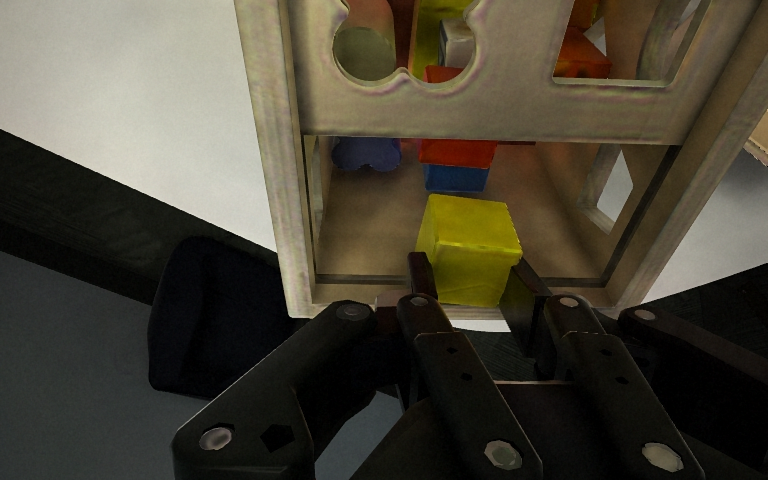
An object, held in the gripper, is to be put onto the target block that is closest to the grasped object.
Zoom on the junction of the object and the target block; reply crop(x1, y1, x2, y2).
crop(340, 80, 550, 290)
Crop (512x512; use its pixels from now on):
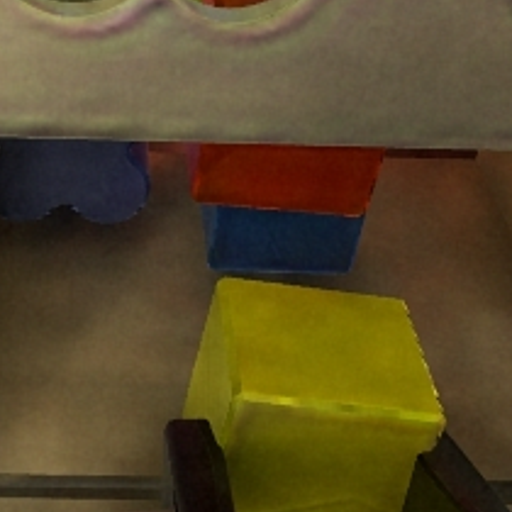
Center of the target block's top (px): x=291, y=213
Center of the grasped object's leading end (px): x=288, y=359
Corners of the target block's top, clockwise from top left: x=225, y=141, x=383, y=149, x=351, y=278, x=207, y=272
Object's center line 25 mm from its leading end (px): x=310, y=469
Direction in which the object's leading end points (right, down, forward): [0.00, -0.66, 0.75]
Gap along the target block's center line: 45 mm
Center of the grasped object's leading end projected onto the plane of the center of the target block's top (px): x=259, y=209
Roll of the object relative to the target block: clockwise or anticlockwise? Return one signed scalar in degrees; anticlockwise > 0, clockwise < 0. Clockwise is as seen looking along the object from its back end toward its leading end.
-5.7
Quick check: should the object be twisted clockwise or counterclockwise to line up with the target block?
counterclockwise
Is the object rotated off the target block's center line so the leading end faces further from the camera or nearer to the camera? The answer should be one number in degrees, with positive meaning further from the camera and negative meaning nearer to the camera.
0.5
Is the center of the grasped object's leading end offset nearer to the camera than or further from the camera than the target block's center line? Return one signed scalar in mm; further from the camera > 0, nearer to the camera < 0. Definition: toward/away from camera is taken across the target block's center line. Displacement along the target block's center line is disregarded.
-3
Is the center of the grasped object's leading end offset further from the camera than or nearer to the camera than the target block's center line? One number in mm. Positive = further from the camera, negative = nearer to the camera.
-3
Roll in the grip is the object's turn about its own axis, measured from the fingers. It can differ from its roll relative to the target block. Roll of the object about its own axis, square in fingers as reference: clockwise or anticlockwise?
Clockwise
